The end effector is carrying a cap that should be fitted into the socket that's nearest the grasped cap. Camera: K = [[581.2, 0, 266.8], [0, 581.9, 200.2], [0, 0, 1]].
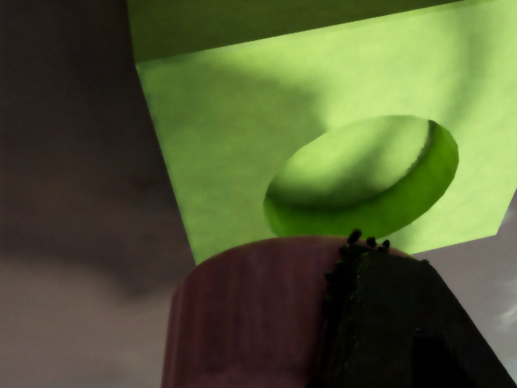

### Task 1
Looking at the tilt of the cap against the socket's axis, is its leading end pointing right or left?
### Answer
Right
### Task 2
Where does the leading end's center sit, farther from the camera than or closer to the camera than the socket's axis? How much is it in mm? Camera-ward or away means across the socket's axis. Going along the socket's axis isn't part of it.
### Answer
Closer, 25 mm
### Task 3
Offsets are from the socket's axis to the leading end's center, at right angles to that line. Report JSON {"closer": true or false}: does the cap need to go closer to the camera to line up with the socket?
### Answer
{"closer": false}
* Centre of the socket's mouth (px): (361, 190)
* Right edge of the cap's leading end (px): (440, 283)
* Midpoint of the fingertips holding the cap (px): (304, 319)
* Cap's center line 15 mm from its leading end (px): (309, 375)
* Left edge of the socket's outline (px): (266, 225)
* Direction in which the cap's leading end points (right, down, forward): [0.00, -0.80, 0.60]
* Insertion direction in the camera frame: [-0.22, -0.76, 0.61]
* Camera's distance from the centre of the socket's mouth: 16.0 cm
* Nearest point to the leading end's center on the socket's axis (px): (415, 318)
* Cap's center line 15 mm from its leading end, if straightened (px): (327, 373)
